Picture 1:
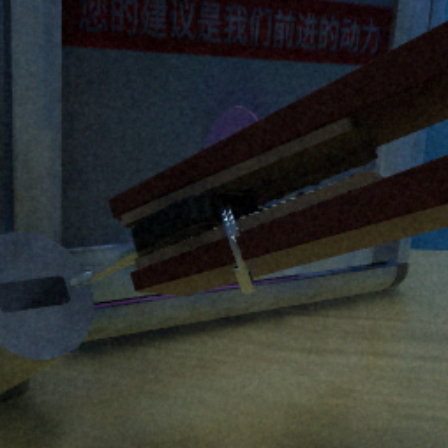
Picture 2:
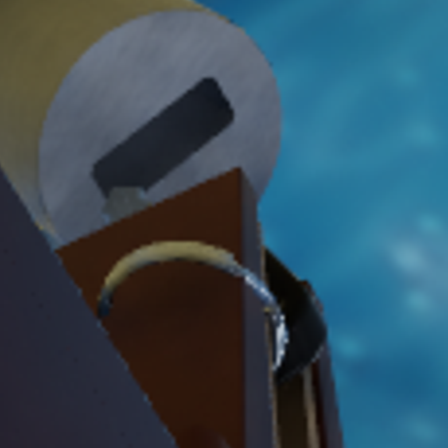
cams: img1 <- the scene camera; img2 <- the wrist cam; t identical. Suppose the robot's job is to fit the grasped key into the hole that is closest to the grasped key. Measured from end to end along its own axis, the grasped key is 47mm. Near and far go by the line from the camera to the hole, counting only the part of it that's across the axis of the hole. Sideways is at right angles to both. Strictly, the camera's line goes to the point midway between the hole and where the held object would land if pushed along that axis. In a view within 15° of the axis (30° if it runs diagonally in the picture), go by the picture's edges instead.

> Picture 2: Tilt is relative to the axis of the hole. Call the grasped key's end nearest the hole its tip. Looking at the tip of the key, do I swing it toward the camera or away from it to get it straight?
Toward

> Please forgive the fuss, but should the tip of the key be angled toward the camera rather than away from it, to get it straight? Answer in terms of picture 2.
Yes

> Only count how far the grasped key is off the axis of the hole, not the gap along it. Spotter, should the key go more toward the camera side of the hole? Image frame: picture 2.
No

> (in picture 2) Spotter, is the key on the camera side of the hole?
Yes

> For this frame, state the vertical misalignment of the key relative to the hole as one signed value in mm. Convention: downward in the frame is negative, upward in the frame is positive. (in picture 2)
-7.3 mm

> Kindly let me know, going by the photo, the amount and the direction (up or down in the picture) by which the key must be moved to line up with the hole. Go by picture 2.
Up, 7.3 mm

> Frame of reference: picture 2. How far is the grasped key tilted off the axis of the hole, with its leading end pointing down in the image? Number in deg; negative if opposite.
-10

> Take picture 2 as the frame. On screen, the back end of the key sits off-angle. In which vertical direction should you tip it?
Up

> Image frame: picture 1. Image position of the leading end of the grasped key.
(69,287)

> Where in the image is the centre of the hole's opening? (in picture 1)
(33,293)

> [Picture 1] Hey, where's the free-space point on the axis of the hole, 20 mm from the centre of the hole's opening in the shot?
(76,257)

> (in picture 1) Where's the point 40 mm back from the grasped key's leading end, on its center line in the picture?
(217,214)

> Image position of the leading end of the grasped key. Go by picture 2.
(116,192)

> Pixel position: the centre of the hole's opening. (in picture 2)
(164,143)

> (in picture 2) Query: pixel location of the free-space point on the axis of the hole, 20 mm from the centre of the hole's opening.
(253,203)

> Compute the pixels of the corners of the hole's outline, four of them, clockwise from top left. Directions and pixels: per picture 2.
(87,168), (211,72), (238,118), (115,215)

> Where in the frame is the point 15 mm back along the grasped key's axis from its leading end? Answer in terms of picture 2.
(150,252)

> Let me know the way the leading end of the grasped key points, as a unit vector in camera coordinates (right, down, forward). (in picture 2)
[-0.25, -0.19, 0.95]

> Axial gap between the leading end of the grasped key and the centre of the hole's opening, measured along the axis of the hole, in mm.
2.6 mm

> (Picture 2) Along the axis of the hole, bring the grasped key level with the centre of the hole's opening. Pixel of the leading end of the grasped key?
(106,184)

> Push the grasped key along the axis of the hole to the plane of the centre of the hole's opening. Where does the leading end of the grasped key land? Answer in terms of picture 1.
(64,291)
